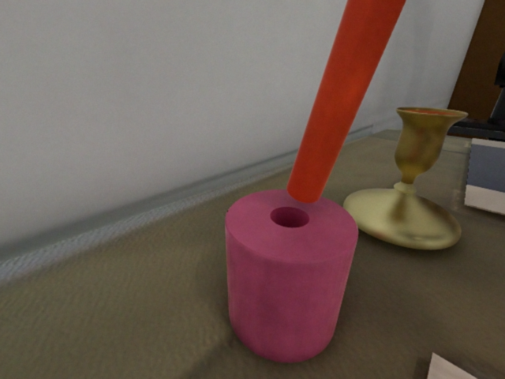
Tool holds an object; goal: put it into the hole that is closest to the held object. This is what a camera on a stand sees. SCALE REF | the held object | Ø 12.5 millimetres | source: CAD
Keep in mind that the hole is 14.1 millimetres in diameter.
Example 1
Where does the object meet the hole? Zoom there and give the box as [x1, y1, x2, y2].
[220, 70, 430, 280]
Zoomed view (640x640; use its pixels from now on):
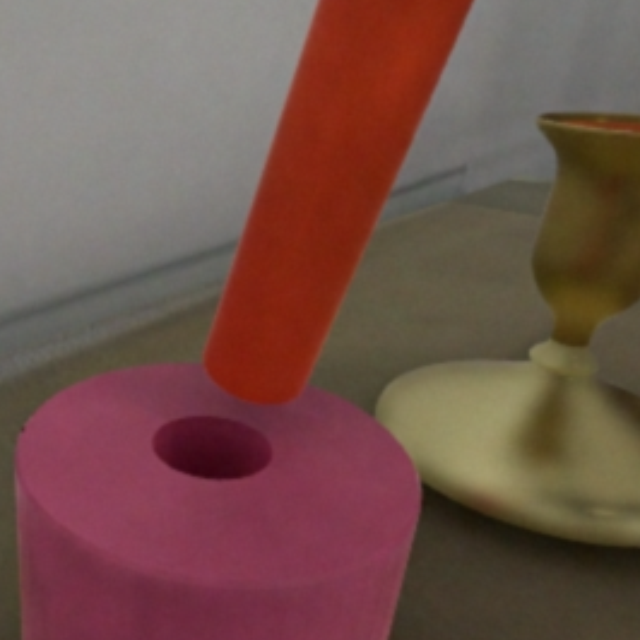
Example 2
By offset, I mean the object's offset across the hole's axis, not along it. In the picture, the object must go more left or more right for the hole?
More left
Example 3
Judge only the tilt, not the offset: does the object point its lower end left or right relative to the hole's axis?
left
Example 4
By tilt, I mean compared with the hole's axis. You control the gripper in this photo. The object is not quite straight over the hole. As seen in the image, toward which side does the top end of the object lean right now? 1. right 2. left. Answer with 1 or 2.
1
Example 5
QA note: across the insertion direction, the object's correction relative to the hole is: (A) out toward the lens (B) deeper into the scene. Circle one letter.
A
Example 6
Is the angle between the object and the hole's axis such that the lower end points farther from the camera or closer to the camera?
farther
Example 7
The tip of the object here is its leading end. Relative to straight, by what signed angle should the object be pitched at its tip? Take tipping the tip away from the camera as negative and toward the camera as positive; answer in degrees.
+9°
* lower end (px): (251, 374)
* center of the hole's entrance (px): (211, 445)
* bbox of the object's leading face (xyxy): [200, 344, 302, 409]
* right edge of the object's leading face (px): (302, 388)
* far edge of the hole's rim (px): (215, 416)
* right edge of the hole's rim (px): (272, 453)
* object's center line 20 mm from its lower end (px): (307, 224)
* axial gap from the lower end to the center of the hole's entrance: 7 mm
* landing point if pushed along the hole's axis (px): (245, 424)
